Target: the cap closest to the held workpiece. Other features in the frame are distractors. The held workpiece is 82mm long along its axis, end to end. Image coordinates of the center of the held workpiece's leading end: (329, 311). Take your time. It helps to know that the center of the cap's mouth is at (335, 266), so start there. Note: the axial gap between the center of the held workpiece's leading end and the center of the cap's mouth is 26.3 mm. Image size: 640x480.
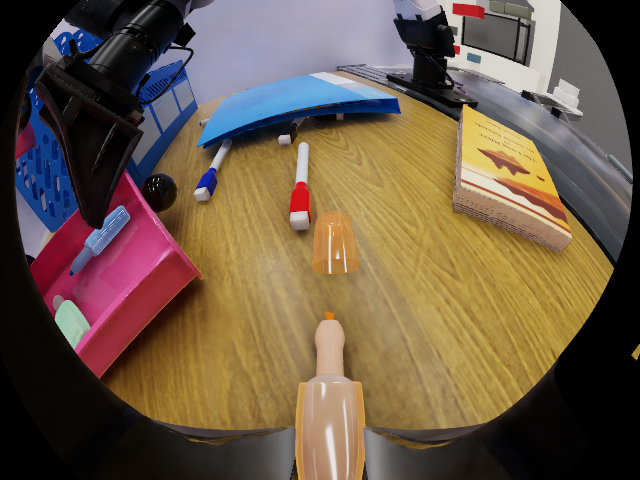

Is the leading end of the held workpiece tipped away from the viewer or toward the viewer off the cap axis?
away
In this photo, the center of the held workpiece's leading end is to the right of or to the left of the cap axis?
left
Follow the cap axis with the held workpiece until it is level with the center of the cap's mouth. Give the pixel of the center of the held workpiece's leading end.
(327, 264)
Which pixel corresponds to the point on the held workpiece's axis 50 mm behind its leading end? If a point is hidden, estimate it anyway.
(330, 422)
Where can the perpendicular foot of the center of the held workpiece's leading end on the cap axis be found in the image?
(338, 313)
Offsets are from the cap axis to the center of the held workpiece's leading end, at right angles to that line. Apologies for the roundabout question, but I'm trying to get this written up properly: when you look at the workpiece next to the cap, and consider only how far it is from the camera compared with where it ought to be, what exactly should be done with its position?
Move it farther from the camera
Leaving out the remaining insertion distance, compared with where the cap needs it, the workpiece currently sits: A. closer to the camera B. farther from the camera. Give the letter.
A
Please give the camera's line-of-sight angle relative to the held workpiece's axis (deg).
67 deg
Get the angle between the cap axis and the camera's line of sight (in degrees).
58 deg
